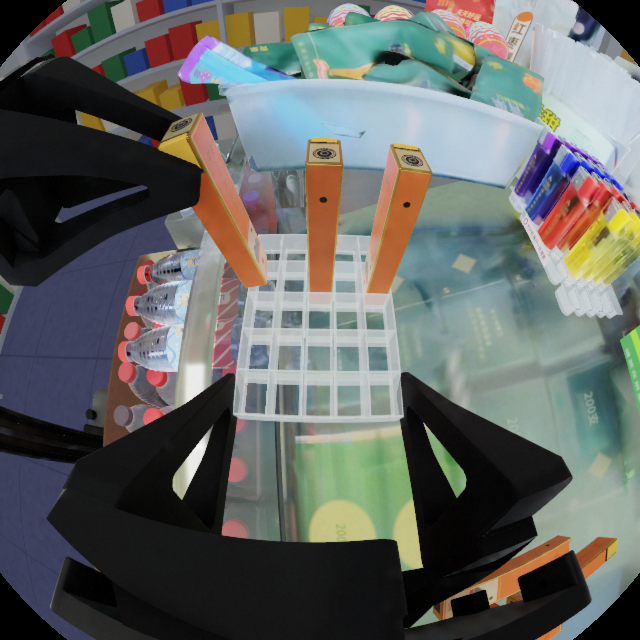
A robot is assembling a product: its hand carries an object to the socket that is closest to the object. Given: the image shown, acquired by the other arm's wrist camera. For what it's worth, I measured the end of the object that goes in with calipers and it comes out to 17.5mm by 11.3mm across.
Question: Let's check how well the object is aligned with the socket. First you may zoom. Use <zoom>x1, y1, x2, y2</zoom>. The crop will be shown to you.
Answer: <zoom>170, 150, 340, 320</zoom>
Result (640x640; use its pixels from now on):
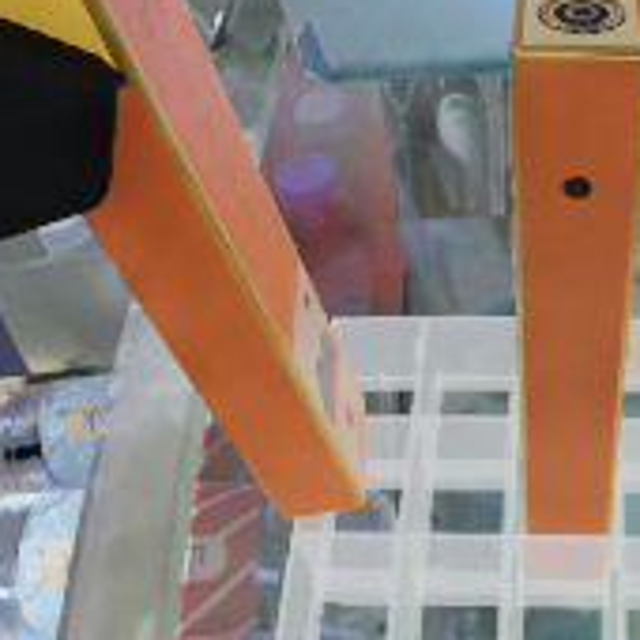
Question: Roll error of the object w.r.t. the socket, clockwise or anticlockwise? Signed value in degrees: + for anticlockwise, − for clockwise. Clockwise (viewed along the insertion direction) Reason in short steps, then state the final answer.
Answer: Across its lower end, its midline runs from (286, 466) to (367, 451)
Matched to the socket, that would run from (286, 462) to (367, 455)
So it's rolled about 7° anticlockwise
Answer: 7
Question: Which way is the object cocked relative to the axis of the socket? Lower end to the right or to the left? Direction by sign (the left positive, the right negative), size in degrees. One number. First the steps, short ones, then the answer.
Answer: Lower end at (326, 458)
50 mm back along its center line: (173, 184)
If it were straight, that would be at (244, 151)
The difference has a component of 75.6 px to the left
At about 10.45 px/mm, that's 75.6 / 10.45 = 7.2 mm
Its back end leans asin(7.2 / 50) = 8° that way, so its lower end points to the right
Answer: -8
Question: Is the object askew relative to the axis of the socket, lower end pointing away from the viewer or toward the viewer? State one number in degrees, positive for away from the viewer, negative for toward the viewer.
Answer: 2
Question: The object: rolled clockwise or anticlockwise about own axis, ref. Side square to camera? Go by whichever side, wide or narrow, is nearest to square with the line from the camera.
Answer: clockwise
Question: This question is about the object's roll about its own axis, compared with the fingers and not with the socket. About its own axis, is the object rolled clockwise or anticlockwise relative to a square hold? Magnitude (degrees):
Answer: anticlockwise, 1°
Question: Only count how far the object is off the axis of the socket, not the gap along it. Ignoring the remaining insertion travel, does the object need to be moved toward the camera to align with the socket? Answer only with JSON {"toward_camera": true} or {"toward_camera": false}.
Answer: {"toward_camera": true}
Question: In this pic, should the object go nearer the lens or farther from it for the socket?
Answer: Nearer
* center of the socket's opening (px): (355, 473)
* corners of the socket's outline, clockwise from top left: (317, 420), (410, 419), (397, 532), (298, 532)
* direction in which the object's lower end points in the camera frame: [0.11, 0.39, 0.91]
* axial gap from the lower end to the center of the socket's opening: 3.0 mm
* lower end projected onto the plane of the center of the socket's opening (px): (330, 472)
